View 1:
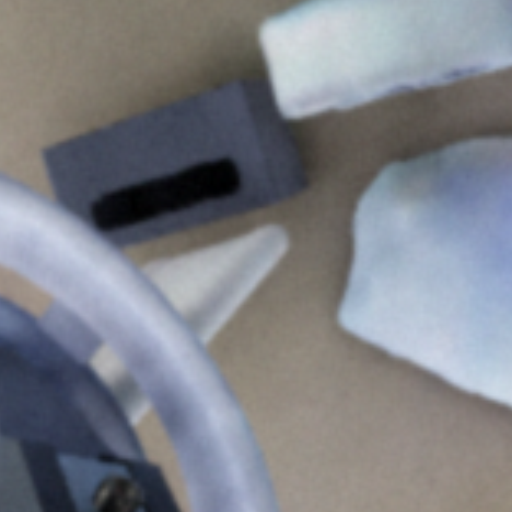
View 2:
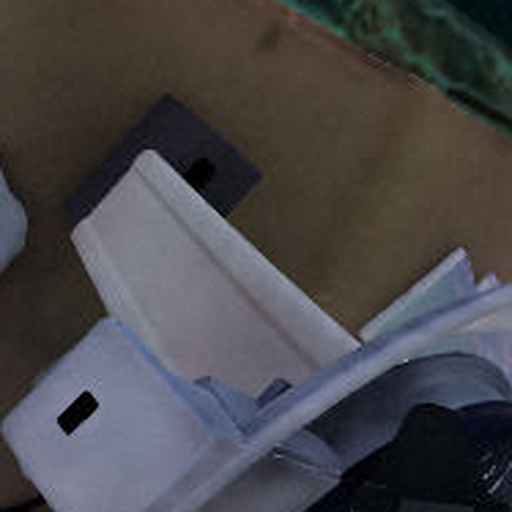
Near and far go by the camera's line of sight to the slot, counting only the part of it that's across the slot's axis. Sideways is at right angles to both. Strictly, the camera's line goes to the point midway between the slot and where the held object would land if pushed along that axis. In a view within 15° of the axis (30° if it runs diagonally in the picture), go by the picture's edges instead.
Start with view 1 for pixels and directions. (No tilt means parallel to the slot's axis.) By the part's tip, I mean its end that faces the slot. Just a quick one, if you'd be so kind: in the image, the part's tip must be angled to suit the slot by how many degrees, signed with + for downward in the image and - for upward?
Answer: +4°

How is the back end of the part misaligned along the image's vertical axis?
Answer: Tilted down

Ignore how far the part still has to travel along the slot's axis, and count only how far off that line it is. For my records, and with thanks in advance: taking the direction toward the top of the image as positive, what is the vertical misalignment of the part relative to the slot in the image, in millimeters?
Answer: -26.2 mm

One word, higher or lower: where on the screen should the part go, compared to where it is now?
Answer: higher

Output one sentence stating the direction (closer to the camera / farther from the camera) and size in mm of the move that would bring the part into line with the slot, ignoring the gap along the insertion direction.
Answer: Move it 8.3 mm farther from the camera.

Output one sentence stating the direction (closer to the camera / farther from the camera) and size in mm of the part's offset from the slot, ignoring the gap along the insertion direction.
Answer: The part is 8.3 mm closer to the camera.

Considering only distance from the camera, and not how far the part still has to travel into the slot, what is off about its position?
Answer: It is too close to the camera
